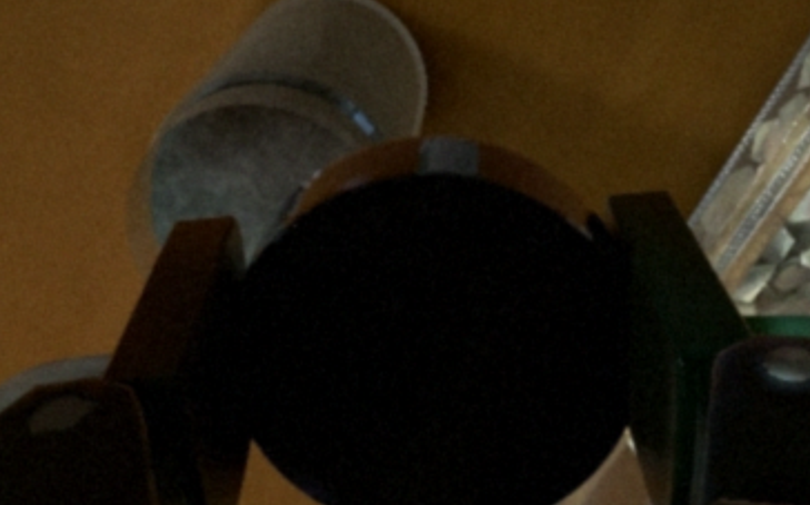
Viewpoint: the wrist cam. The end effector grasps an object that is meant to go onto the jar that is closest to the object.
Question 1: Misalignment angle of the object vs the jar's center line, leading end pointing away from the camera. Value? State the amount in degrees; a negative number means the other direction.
-1.5
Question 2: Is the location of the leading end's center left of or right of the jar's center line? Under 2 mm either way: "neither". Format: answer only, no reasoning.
Right
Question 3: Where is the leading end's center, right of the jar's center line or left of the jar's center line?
Right
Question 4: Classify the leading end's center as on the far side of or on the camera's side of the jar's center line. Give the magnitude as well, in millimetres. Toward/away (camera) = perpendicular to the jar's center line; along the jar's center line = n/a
11.2 mm to the camera's side
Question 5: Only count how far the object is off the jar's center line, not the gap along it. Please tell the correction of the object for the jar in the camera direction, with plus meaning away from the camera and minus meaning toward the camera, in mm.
+11.2 mm
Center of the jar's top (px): (268, 215)
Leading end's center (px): (436, 318)
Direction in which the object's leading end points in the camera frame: [0.05, -0.47, 0.88]
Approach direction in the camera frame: [0.05, -0.44, 0.89]
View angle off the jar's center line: 23.3 deg
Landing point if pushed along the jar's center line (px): (446, 196)
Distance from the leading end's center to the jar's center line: 27.6 mm
